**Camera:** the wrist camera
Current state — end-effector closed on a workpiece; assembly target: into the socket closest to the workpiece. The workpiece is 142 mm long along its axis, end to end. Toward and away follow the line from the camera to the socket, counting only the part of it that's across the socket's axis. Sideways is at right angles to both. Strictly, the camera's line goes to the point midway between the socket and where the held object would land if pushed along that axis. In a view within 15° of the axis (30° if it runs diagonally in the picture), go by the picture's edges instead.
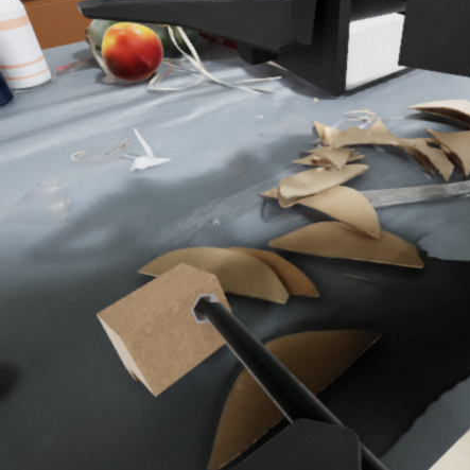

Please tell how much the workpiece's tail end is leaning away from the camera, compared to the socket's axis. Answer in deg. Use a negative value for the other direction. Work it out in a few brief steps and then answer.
Leading end at (213, 310)
50 mm back along its center line: (268, 372)
If it were straight, that would be at (295, 354)
The difference has a component of 14.0 px closer to the camera
At about 2.36 px/mm, that's 14.0 / 2.36 = 5.9 mm
Its tail end leans asin(5.9 / 50) = 7° that way, so its leading end points farther from the camera
Final answer: -7

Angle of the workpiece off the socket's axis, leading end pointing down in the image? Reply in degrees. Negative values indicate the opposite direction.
-9

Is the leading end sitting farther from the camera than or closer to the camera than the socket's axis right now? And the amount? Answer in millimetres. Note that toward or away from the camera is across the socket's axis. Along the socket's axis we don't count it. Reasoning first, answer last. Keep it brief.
Leading end at (213, 310), socket at (206, 308)
Gap along the axis ≈ 13.0 mm
Pushed straight in, it lands at (198, 302)
Its miss has a component of 9.5 px closer to the camera
Scale that way ≈ 1.97 px/mm
Offset = 9.5 / 1.97 = 4.8 mm
Final answer: closer, 4.8 mm
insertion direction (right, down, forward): [-0.61, -0.14, 0.78]
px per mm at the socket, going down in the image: 2.4
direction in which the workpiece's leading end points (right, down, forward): [-0.45, -0.22, 0.87]
